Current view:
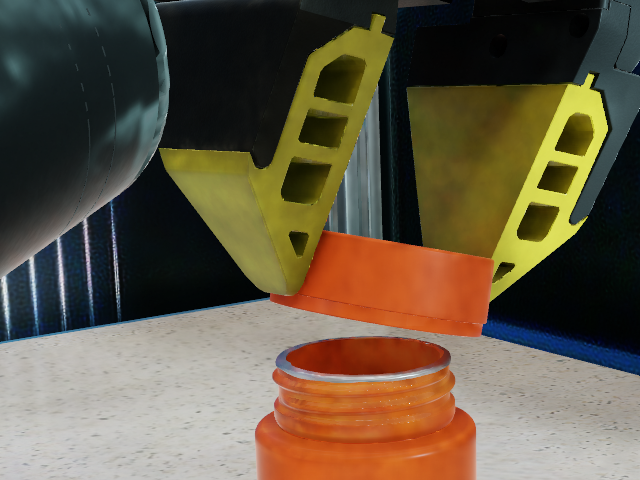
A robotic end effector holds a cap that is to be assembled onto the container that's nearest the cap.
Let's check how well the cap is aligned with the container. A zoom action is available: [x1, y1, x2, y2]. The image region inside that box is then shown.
[210, 100, 590, 480]
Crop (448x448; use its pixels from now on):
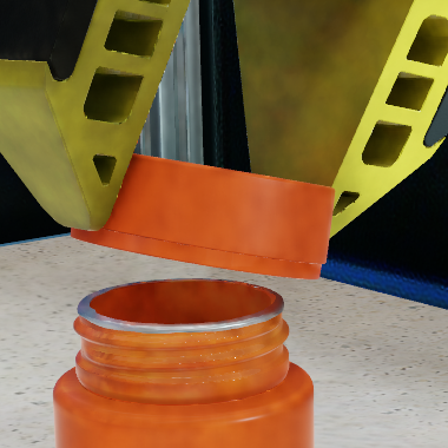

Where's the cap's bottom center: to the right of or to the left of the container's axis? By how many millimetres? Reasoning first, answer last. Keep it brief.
Bottom at (194, 257), container at (180, 300)
Gap along the axis ≈ 8.9 mm
Pushed straight on, it lands at (195, 301)
Its miss has a component of 14.8 px to the right
Scale that way ≈ 5.04 px/mm
Offset = 14.8 / 5.04 = 2.9 mm
So: 2.9 mm right

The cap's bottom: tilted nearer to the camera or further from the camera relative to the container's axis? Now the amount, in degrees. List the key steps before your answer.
If it were straight, the cap would be seen about 78° from end-on
It's seen about 87° from end-on
Its back end leans 87 - 78 = 9° further from the camera, so its bottom points nearer to the camera
So: 9° nearer

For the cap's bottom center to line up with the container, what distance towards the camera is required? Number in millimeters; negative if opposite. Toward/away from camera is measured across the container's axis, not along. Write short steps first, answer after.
Bottom at (194, 257), container at (180, 300)
Gap along the axis ≈ 8.9 mm
Pushed straight on, it lands at (195, 301)
Its miss has a component of 0.7 px nearer to the camera
Scale that way ≈ 1.2 px/mm
Offset = 0.7 / 1.2 = 0.6 mm
So: -0.6

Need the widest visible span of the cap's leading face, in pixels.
252

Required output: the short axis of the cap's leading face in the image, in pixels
13

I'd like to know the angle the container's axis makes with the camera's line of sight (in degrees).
76

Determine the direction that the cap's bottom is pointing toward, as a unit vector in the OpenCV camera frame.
[-0.17, 0.99, 0.00]

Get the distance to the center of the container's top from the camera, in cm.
34.2 cm

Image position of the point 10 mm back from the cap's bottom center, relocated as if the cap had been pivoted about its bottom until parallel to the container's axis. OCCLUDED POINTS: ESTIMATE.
(192, 207)
